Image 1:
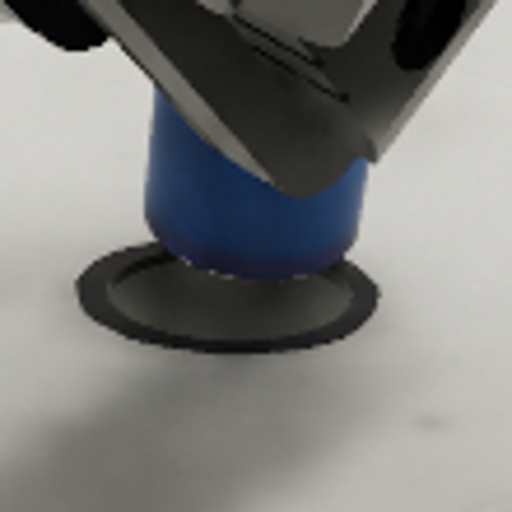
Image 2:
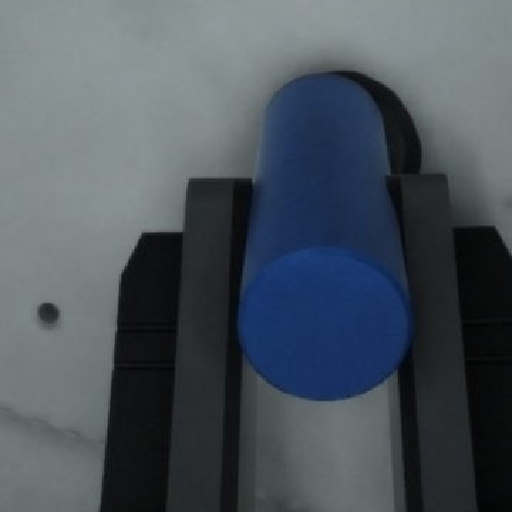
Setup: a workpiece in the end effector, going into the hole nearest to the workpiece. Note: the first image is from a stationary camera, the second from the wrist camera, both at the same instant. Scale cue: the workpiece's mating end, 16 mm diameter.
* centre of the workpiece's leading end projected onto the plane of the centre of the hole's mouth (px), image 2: (329, 123)
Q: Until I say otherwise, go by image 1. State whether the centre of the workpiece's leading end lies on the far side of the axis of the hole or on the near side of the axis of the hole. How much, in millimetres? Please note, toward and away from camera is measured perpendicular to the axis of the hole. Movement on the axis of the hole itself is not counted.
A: far side, 3.6 mm
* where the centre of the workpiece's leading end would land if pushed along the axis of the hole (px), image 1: (249, 271)
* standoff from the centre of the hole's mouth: 4.2 mm
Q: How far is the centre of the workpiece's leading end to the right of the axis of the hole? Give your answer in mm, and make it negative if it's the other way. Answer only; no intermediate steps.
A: +1.3
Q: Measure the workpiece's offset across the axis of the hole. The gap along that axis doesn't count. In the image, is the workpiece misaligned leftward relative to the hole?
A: No
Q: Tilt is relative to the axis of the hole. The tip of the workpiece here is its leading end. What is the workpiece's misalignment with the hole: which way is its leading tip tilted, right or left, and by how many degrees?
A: Left, 4.1 degrees
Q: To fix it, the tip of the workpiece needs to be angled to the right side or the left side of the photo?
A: It needs to be angled to the right side.
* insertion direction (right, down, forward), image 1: [-0.05, 0.98, 0.22]
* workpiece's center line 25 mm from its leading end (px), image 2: (322, 210)
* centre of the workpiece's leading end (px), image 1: (251, 218)
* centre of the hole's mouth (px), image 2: (340, 149)
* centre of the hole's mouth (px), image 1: (230, 290)
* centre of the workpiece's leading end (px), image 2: (322, 130)
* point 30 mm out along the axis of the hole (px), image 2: (281, 212)
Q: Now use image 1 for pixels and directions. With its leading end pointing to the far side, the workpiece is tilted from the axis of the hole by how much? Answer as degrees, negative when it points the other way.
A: +15.2
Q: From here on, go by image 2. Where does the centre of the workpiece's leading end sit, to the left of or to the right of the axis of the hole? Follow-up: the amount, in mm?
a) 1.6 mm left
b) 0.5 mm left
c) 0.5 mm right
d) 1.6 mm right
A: a
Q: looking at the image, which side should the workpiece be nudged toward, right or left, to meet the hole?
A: right
